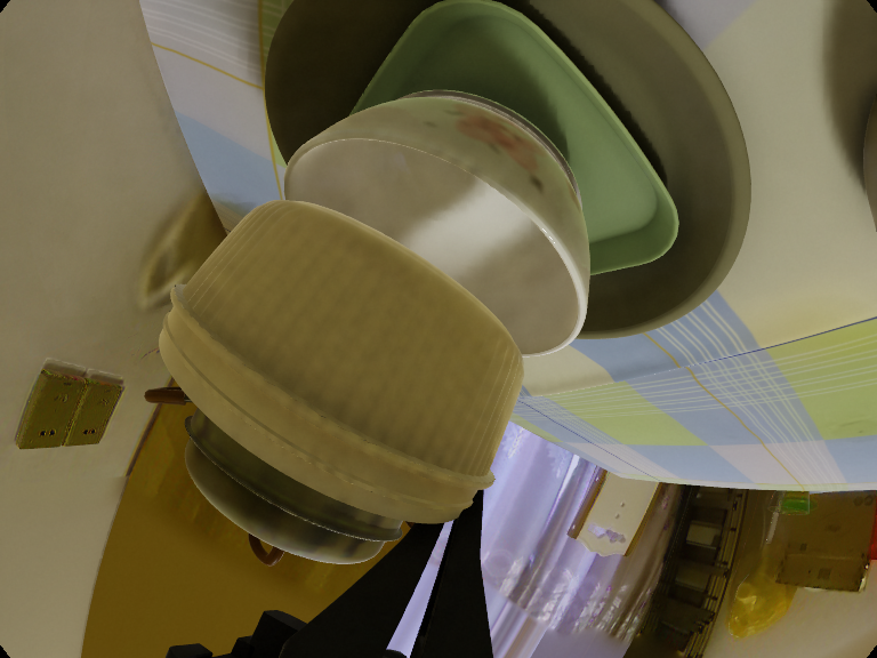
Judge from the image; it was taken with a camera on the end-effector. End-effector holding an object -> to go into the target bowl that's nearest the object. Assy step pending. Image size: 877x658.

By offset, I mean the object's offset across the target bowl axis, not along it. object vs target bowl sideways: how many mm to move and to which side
5.1 mm, right
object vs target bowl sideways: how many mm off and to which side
5.1 mm, left
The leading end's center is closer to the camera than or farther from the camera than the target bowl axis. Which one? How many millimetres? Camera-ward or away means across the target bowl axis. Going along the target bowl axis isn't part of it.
6.1 mm closer
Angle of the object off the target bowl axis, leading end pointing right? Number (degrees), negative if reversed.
+2.2
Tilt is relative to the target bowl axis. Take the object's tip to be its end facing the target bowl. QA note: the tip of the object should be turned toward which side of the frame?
Left
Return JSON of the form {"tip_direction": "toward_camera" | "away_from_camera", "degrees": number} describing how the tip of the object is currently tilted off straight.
{"tip_direction": "toward_camera", "degrees": 11.1}
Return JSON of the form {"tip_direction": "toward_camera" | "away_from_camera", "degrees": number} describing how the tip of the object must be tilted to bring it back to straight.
{"tip_direction": "away_from_camera", "degrees": 11.1}
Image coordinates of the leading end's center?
[394, 284]
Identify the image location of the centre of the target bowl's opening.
[419, 269]
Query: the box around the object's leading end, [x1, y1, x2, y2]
[279, 196, 520, 355]
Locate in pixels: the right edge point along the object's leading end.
[507, 356]
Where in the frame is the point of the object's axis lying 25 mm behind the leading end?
[355, 347]
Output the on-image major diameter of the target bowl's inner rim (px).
320
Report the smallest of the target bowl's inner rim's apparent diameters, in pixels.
159
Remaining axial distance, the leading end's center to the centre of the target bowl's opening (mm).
12.7 mm
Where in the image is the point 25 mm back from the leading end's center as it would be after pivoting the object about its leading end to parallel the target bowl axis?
[358, 347]
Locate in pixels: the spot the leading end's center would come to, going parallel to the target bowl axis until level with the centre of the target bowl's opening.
[411, 256]
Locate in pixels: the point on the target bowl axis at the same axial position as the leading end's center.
[403, 297]
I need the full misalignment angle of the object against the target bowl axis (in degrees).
11.3
